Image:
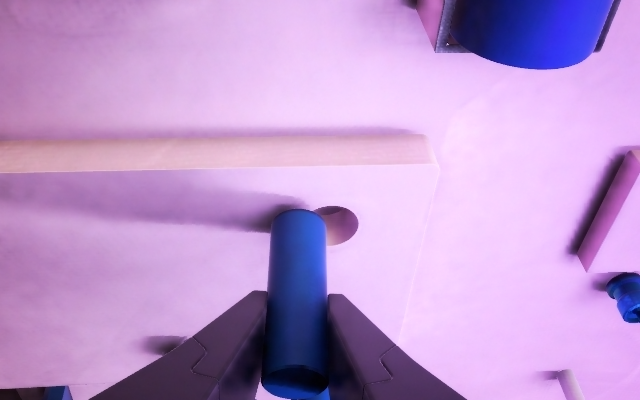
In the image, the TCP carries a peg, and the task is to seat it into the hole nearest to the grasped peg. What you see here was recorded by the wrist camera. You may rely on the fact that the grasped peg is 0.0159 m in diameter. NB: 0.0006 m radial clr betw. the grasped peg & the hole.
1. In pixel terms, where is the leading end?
[298, 226]
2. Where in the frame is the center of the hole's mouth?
[329, 226]
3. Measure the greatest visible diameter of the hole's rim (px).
57 px
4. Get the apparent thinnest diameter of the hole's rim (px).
39 px
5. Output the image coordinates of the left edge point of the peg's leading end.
[271, 228]
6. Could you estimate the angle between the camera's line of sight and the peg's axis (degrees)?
47.5 degrees
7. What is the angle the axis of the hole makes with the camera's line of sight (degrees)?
46.4 degrees
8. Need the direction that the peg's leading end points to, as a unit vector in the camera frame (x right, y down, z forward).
[-0.01, -0.71, 0.71]
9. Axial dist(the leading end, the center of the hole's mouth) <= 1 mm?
no
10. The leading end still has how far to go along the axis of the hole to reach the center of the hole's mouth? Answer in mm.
3.6 mm
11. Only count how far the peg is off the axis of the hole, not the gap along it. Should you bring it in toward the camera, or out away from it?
Out away from it
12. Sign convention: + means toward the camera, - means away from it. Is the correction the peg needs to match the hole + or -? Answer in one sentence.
The correction is -.
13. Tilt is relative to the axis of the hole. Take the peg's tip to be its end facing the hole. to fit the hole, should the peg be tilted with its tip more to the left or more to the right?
left
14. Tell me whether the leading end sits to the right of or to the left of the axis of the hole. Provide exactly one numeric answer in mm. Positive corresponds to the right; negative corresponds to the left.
-9.1
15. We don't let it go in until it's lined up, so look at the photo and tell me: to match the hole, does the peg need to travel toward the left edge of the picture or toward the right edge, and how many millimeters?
Toward the right edge, 9.1 mm
